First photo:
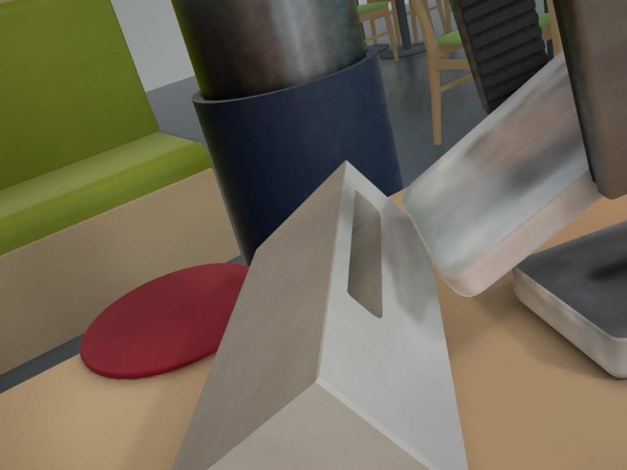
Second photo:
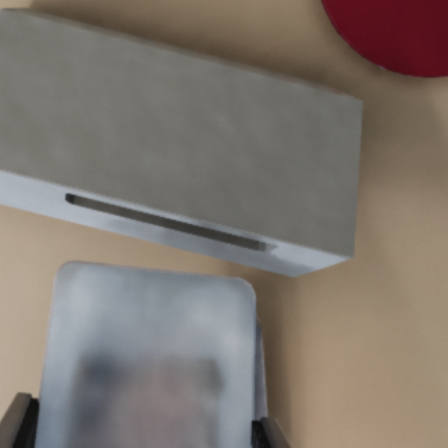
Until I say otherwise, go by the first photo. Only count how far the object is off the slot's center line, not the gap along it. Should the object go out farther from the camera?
No

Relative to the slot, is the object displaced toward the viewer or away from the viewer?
Away from the viewer

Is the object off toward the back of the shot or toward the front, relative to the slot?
Toward the back

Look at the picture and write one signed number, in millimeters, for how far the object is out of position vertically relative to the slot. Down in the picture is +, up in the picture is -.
+10.6 mm

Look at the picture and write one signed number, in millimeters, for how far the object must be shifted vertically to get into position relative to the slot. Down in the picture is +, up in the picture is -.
-10.6 mm

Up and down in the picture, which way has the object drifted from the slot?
Down

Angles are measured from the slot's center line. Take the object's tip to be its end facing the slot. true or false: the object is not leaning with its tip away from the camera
true

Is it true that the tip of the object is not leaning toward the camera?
No

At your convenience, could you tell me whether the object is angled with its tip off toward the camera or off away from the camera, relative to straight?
Toward
